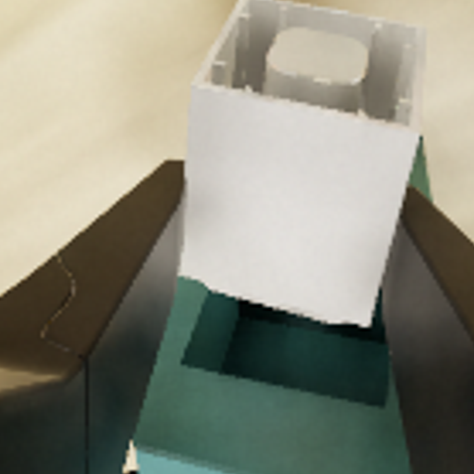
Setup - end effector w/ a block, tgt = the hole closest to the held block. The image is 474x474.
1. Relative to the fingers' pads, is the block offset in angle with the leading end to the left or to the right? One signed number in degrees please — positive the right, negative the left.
-1
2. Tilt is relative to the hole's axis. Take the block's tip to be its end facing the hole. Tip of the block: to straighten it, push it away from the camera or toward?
Toward
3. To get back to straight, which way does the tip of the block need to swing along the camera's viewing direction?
Toward the camera
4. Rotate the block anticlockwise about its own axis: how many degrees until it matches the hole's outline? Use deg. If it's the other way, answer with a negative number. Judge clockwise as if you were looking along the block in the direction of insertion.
-1
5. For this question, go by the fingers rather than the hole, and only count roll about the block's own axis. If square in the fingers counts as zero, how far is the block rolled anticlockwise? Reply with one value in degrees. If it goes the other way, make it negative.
-10
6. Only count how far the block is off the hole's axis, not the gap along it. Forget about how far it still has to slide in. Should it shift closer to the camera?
Yes
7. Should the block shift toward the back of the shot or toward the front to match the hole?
Toward the front
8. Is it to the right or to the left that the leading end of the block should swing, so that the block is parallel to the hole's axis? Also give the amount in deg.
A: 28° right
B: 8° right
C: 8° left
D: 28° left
B
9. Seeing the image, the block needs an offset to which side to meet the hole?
The right
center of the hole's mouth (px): [297, 307]
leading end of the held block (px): [285, 253]
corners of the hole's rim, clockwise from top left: [231, 231], [401, 256], [385, 408], [179, 364]
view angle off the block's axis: 45°
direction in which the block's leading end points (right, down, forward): [-0.05, 0.86, 0.51]
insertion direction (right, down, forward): [0.09, 0.88, 0.46]
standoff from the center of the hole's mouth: 11 mm
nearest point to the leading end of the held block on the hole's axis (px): [296, 262]
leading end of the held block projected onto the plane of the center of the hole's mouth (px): [287, 297]
